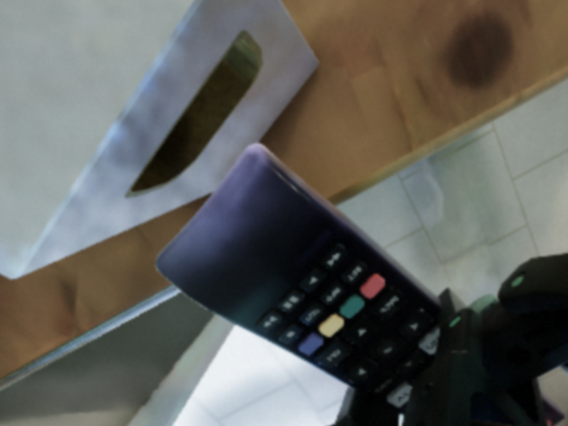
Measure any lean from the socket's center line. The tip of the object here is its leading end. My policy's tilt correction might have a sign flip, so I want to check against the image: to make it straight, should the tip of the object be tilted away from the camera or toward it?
The tip should be tilted away from the camera.

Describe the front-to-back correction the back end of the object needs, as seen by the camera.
Leaning toward the camera

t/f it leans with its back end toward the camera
false

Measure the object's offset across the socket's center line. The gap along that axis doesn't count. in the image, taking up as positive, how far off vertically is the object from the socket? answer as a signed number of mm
-15.6 mm

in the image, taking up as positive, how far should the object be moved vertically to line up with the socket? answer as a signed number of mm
+15.6 mm
